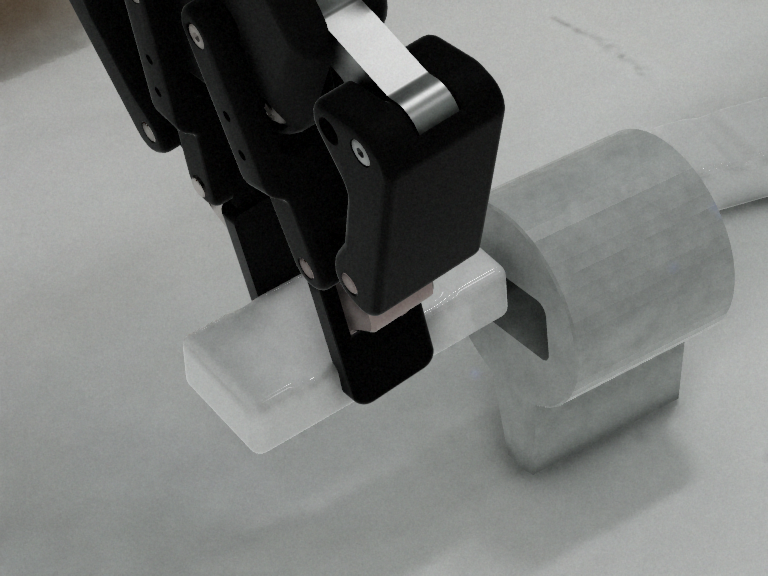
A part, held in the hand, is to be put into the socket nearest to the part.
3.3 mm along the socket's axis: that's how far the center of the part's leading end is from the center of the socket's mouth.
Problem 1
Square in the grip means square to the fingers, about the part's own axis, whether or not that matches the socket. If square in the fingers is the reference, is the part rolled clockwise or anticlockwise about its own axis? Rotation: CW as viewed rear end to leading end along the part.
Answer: Clockwise

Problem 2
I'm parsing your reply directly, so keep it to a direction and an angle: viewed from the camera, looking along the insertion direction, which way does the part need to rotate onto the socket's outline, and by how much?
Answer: counterclockwise 9°

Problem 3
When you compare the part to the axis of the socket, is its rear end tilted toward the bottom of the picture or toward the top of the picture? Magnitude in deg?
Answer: 4° down

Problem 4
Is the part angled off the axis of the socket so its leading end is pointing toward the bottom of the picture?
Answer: No
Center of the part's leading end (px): [471, 256]
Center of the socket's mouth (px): [506, 305]
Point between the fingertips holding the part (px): [349, 345]
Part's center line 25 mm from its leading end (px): [384, 304]
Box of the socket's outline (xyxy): [465, 247, 549, 364]
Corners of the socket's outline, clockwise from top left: [465, 247], [545, 306], [549, 364], [470, 304]
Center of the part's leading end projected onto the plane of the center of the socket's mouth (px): [483, 250]
